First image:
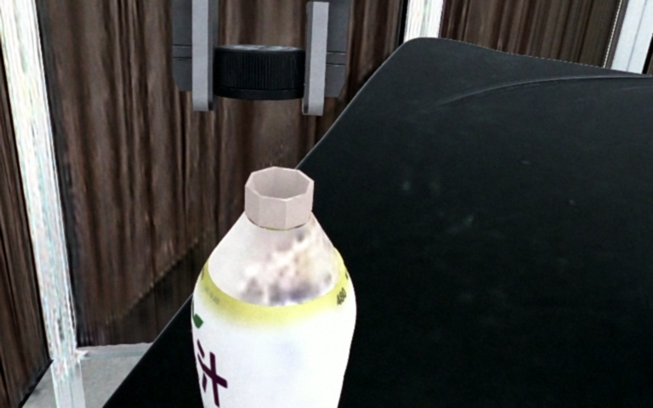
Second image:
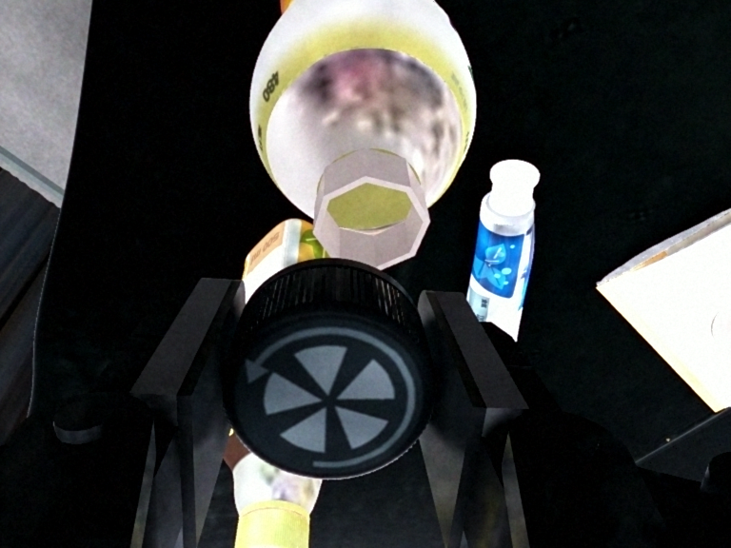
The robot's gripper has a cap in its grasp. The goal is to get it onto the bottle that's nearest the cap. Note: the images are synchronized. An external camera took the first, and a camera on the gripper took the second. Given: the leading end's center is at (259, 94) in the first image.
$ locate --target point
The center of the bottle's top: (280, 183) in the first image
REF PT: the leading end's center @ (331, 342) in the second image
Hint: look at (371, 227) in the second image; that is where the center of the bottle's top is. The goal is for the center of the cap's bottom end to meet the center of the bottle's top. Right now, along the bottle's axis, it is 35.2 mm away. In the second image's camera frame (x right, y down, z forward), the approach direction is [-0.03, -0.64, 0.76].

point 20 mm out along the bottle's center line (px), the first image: (281, 134)
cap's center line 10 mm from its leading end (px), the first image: (260, 65)
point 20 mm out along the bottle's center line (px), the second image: (375, 287)
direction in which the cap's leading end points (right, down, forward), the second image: [-0.04, -0.41, 0.91]
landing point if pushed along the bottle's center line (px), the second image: (334, 224)
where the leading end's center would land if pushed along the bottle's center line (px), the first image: (258, 182)

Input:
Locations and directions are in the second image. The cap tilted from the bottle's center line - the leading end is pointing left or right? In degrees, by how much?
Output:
1° left

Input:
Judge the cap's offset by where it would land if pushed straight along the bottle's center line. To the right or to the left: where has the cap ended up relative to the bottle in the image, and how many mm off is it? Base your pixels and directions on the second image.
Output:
To the left, 8 mm

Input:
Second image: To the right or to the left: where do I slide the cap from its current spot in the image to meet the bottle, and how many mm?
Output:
To the right, 8 mm

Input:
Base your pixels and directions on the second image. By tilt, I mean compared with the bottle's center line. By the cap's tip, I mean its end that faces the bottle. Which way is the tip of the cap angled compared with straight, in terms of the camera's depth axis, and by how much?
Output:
Away from the camera, 16°

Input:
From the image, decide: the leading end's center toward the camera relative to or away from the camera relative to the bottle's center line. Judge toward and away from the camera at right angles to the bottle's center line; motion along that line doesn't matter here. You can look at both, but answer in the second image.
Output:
toward

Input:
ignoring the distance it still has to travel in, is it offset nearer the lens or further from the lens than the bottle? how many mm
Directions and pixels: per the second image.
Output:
nearer the lens, 1 mm

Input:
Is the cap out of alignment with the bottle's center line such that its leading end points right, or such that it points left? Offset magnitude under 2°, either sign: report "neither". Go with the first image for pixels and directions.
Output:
neither
